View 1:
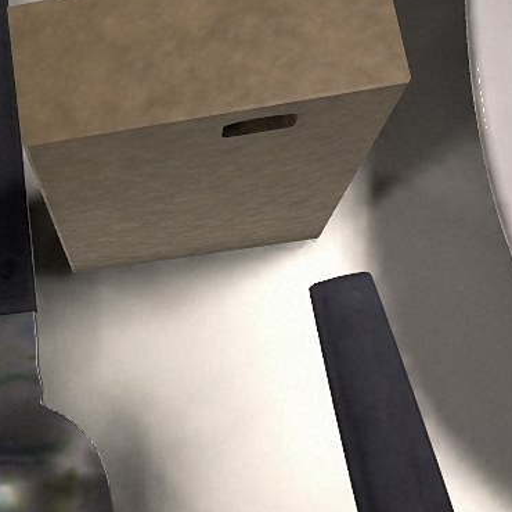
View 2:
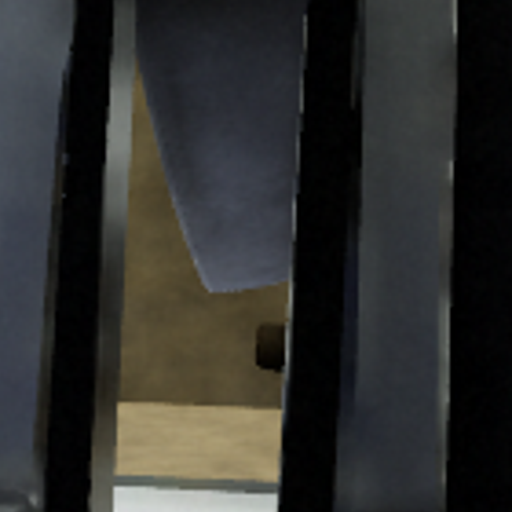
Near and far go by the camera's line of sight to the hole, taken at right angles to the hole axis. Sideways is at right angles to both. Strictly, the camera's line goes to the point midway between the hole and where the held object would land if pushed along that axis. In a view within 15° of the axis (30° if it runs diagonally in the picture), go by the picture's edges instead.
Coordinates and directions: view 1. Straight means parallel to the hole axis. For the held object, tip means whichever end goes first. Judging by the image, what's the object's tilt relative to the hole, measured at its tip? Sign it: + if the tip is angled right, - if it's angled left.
-4°
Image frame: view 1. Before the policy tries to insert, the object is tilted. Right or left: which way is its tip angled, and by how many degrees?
Left, 4 degrees
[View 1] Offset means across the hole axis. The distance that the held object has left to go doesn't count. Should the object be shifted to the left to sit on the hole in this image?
Yes
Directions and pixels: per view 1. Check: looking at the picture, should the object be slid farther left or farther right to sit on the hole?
Farther left
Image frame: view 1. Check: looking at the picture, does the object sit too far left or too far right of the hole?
Too far right
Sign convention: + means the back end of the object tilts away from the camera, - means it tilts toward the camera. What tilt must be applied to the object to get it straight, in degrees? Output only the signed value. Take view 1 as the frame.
+10
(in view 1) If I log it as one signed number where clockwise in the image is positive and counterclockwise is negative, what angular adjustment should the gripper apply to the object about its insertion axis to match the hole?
12°
